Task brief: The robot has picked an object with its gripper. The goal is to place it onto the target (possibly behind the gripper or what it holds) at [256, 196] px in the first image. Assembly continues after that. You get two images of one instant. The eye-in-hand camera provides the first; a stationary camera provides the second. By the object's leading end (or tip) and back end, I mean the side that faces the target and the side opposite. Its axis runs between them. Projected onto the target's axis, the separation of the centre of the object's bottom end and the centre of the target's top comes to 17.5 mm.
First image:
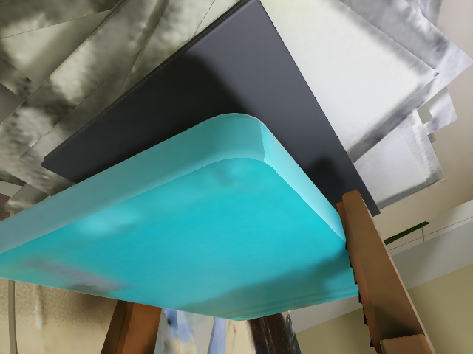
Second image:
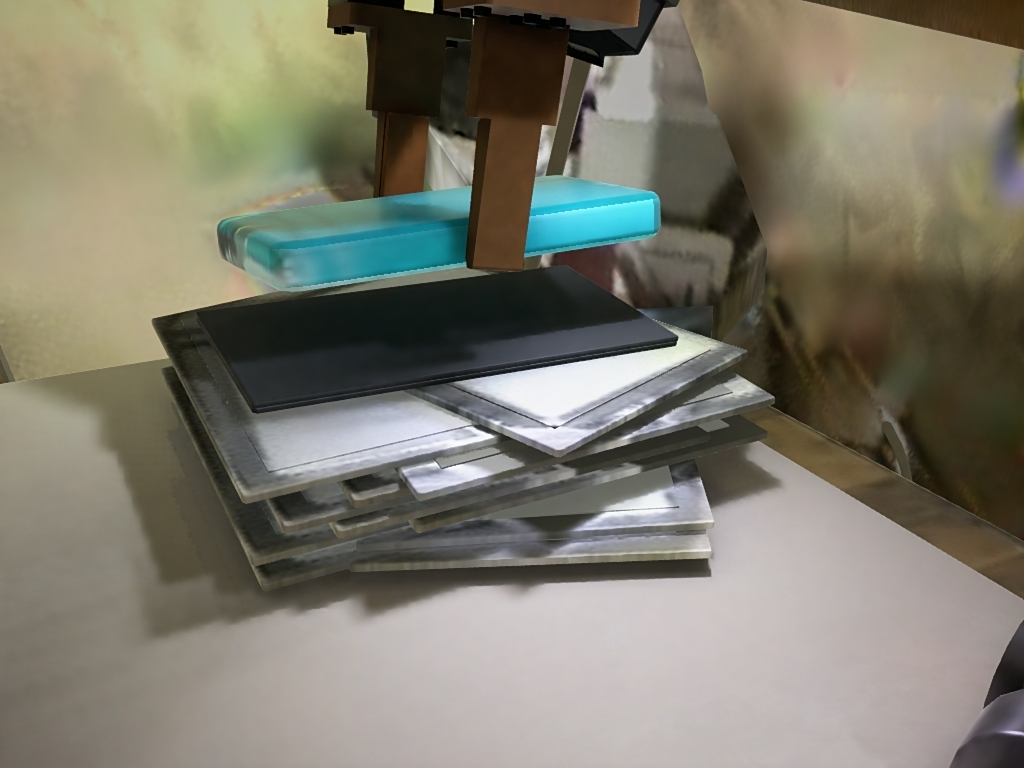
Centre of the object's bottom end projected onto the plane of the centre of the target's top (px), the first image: (224, 202)
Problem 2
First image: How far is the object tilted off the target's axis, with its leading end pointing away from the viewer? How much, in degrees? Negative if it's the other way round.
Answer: -5
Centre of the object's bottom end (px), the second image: (441, 248)
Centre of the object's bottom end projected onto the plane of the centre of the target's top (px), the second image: (441, 308)
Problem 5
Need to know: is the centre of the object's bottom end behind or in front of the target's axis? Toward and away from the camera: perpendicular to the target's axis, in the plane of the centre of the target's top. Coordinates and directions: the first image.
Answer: In front
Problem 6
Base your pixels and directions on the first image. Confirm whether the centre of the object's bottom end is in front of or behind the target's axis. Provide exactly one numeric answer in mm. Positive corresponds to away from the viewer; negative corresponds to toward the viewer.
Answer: -2
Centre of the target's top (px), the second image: (432, 323)
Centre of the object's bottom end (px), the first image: (235, 246)
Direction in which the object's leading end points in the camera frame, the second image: [0.08, 0.96, 0.27]
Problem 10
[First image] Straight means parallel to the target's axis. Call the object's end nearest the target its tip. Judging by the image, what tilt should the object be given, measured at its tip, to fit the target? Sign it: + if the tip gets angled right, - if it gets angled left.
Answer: -8°
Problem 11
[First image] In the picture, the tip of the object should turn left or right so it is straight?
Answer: left
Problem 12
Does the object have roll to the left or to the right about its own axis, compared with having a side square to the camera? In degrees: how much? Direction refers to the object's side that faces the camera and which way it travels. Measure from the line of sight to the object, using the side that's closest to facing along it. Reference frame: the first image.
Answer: 31 degrees left
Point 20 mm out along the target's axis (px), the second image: (431, 251)
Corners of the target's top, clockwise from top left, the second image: (193, 310), (567, 263), (681, 335), (251, 404)
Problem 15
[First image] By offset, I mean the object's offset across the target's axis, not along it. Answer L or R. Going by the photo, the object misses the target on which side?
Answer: L
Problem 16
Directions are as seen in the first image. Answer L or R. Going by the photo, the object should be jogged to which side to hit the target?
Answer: R
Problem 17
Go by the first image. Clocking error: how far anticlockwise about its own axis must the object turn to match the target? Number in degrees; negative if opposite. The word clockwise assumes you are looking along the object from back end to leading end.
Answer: 0
